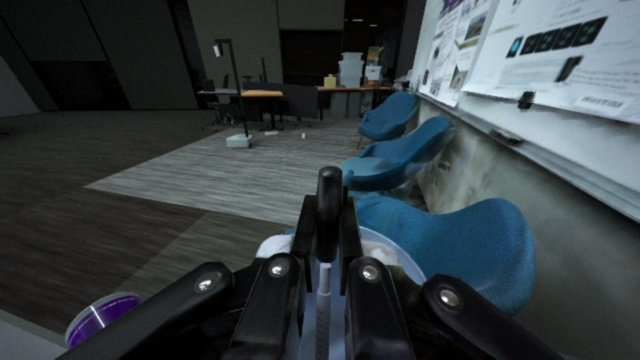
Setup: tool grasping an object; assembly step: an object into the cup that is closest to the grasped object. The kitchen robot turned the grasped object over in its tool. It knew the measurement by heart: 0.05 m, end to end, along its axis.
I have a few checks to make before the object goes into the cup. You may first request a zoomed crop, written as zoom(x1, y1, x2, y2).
zoom(210, 20, 550, 360)
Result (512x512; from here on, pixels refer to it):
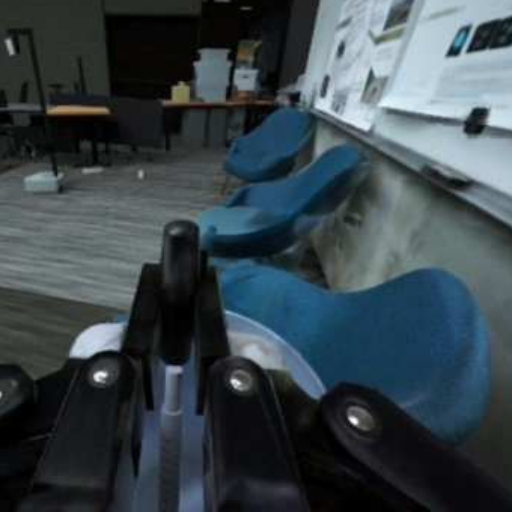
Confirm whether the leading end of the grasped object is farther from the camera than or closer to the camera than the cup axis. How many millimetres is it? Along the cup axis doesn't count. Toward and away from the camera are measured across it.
8.0 mm farther
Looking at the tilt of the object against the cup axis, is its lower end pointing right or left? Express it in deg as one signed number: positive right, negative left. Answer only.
-1
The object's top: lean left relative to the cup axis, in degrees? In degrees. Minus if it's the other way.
-1
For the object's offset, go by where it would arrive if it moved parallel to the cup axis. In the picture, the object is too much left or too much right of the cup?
Too much left
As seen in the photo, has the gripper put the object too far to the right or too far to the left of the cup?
It has put it too far to the left.
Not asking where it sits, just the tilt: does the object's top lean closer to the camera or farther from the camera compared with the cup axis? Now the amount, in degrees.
1 deg farther
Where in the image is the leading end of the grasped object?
[175, 351]
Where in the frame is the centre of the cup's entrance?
[199, 395]
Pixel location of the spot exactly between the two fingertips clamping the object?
[178, 286]
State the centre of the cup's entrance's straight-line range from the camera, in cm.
11.4 cm
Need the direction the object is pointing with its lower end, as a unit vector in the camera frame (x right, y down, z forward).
[-0.02, 0.87, 0.49]
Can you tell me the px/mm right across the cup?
2.9
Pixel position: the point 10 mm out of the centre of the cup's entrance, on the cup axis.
[201, 376]
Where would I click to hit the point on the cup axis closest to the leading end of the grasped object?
[201, 374]
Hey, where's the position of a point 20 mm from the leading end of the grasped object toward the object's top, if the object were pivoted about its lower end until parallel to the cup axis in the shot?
[176, 309]
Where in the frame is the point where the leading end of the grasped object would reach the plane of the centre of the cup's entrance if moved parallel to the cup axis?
[174, 372]
